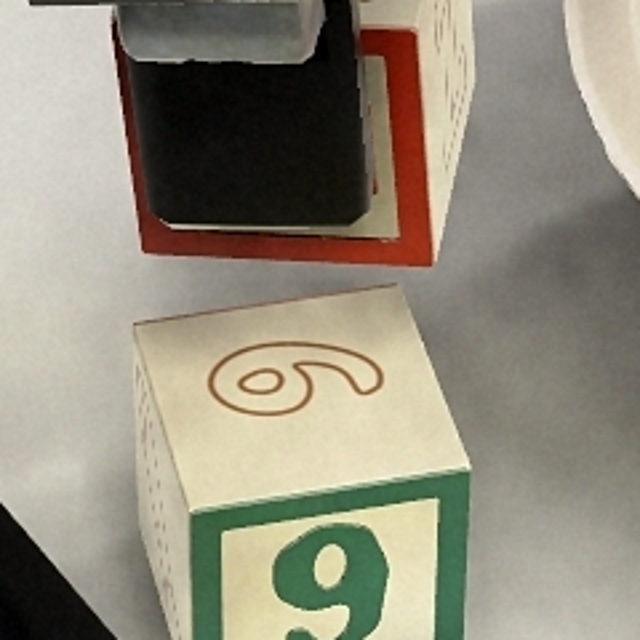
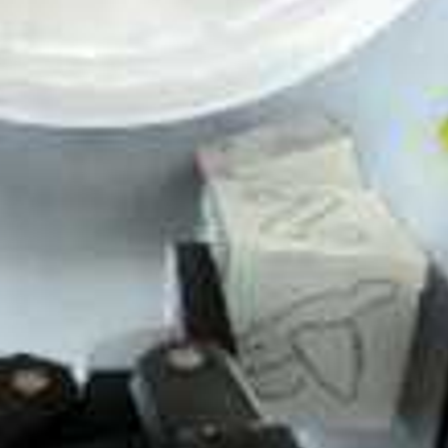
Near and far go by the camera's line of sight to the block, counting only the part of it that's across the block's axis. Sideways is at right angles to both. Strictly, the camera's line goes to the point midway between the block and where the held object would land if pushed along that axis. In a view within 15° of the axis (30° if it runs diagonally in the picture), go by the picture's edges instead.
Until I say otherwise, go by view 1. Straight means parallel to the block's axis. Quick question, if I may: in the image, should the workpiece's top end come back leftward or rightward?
It should come back 4.6° rightward.
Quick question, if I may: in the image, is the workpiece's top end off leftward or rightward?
It is off 4.6° leftward.
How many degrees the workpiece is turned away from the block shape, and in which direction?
22.5° clockwise
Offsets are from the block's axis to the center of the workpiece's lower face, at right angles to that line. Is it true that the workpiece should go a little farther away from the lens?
No
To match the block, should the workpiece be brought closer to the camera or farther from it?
Closer
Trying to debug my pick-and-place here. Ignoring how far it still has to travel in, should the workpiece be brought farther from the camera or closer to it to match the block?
Closer
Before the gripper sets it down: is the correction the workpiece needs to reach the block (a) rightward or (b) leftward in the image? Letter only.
b
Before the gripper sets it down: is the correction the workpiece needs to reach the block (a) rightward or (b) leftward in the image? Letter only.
b
